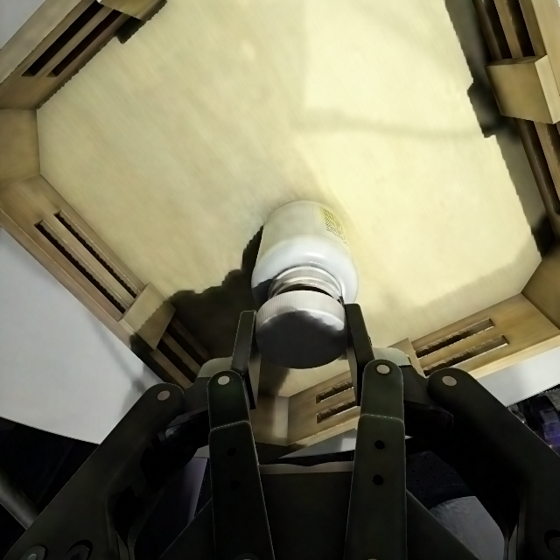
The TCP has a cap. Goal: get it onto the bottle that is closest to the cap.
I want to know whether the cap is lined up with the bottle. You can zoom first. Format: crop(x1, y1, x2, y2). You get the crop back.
crop(220, 280, 350, 410)
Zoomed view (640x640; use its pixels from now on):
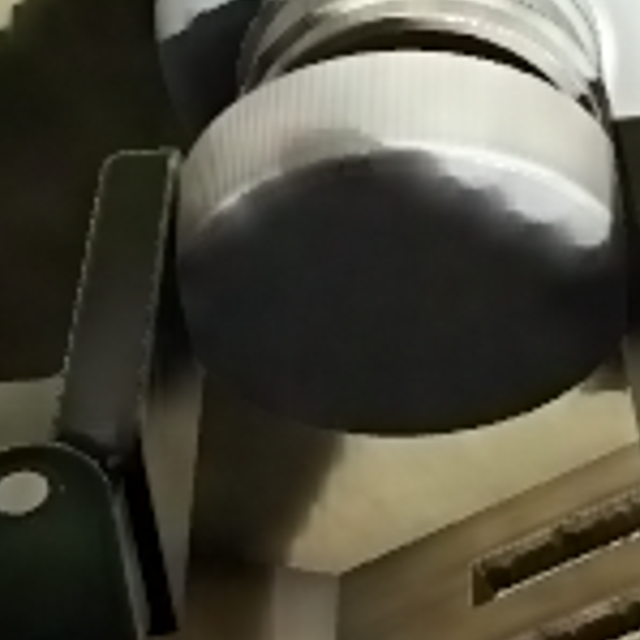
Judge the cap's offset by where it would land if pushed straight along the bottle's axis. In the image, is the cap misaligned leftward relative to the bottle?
Yes
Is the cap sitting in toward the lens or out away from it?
in
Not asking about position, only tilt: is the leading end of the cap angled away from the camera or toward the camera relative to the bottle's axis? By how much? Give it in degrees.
15 degrees toward
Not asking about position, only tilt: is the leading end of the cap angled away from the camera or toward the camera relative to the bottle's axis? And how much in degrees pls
15 degrees toward
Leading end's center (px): [400, 209]
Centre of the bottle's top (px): [421, 176]
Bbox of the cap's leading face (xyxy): [177, 49, 626, 344]
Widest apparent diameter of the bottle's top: 371 px
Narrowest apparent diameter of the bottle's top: 307 px
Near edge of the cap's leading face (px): [397, 49]
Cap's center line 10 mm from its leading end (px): [404, 298]
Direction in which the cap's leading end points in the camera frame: [0.00, -0.68, 0.73]
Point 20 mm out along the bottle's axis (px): [425, 308]
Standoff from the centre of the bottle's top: 8.1 mm
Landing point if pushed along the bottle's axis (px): [399, 160]
